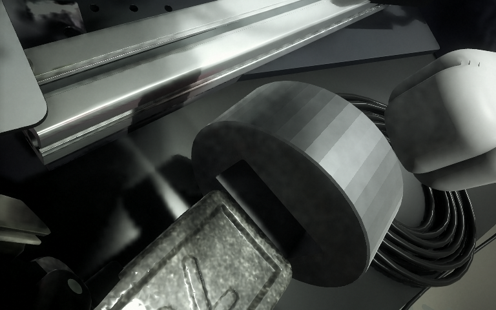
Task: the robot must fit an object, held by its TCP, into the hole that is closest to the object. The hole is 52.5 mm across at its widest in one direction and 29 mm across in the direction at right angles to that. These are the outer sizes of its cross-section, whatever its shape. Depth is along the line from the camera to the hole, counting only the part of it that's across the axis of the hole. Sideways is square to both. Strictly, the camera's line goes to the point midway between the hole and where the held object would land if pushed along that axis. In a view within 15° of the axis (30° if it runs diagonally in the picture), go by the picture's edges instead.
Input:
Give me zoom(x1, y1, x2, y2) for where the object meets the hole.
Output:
zoom(110, 50, 370, 310)
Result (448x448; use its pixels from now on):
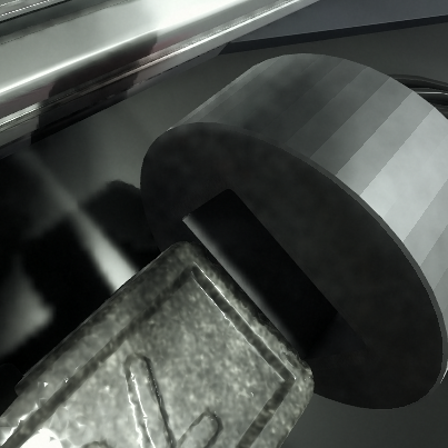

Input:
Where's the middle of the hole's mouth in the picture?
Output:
[269, 279]

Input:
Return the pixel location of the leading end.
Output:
[232, 314]

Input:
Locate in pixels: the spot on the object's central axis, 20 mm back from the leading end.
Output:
[186, 369]

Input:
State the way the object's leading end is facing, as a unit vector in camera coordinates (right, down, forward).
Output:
[0.56, -0.51, 0.66]

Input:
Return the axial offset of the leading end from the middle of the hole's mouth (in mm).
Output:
8.4

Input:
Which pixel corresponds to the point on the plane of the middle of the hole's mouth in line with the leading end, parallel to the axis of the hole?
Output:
[251, 293]

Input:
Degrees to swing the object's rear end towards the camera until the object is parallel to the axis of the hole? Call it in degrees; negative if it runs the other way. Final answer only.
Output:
-7

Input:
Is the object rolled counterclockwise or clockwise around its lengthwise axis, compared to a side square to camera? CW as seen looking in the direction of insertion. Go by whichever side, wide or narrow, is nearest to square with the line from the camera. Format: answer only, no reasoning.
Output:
Clockwise

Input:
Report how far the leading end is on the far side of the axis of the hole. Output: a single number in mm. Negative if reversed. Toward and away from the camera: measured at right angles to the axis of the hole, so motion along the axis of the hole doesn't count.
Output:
12.3

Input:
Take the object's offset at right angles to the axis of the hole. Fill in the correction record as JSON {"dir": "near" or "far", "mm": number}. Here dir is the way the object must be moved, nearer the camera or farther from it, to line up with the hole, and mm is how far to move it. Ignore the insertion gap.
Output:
{"dir": "near", "mm": 12.3}

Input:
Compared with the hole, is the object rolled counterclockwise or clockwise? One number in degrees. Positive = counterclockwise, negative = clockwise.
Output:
3
